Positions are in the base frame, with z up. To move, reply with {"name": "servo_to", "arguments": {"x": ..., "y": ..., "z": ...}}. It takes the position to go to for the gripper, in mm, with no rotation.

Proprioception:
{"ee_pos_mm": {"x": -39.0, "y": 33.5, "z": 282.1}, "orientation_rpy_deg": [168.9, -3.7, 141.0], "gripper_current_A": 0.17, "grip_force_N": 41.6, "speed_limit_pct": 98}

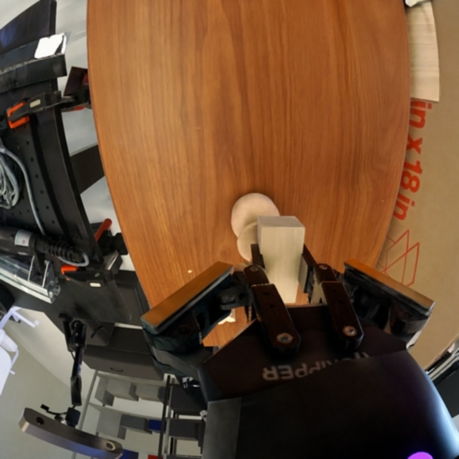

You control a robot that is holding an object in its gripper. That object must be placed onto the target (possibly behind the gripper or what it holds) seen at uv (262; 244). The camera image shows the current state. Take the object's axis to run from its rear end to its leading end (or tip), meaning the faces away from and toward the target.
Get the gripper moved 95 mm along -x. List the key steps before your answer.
Now at {"x": -39.0, "y": 33.5, "z": 282.1}
Move by {"x": -95.0, "y": 0.0, "z": 0.0}
x: -39.0 - 95.0 = -134.0
y: 33.5 + 0.0 = 33.5
z: 282.1 + 0.0 = 282.1
=> {"name": "servo_to", "arguments": {"x": -134.0, "y": 33.5, "z": 282.1}}

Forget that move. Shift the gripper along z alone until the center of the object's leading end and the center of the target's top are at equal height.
{"name": "servo_to", "arguments": {"x": -39.0, "y": 33.5, "z": 274.2}}
